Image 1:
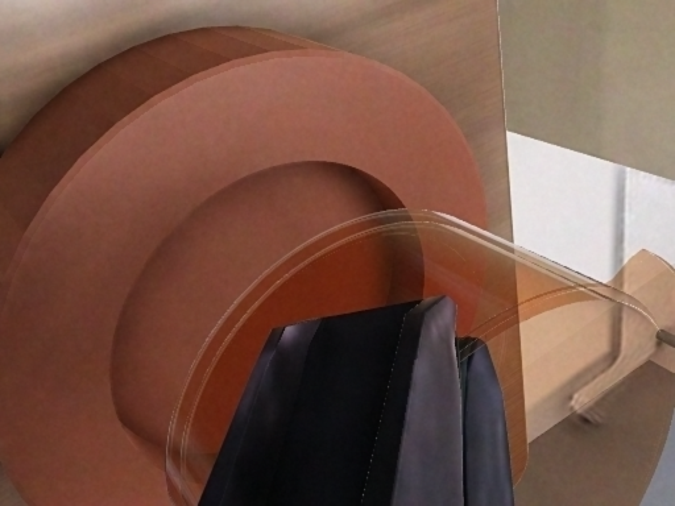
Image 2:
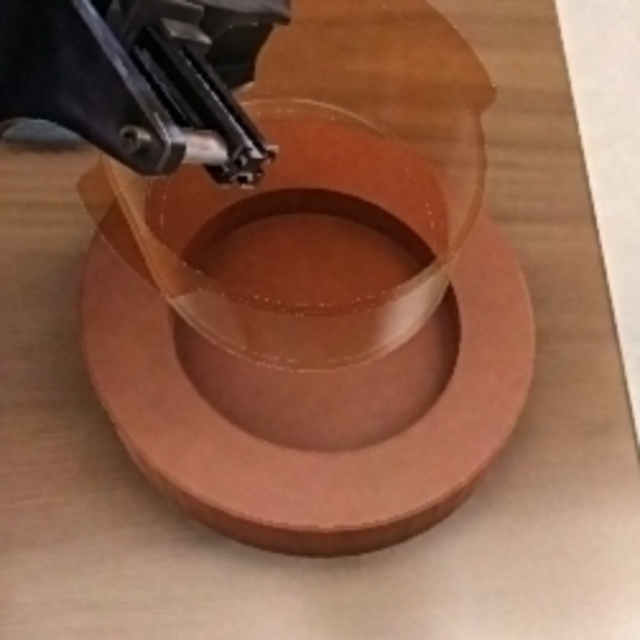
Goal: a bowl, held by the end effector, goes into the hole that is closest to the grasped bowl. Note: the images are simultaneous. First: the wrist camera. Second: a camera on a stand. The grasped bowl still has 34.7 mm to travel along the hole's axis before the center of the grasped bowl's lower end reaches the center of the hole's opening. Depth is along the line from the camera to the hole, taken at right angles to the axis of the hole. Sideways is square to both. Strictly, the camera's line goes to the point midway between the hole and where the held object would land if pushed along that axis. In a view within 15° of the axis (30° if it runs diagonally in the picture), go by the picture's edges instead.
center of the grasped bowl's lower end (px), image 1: [355, 396]
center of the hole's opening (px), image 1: [286, 333]
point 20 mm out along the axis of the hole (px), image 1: [333, 375]
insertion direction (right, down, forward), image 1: [-0.56, -0.37, 0.74]
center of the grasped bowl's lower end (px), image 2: [302, 231]
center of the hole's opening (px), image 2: [319, 317]
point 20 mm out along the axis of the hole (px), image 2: [319, 283]
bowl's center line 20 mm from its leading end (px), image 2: [301, 186]
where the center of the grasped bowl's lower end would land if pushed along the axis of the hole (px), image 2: [304, 296]
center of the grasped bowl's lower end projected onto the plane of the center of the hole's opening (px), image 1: [267, 317]
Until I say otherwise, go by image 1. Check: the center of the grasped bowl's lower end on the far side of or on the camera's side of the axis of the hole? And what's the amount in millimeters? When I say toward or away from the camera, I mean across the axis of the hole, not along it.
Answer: 8 mm to the camera's side
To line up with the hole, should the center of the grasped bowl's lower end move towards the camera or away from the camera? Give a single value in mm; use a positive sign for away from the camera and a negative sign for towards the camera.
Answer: 8
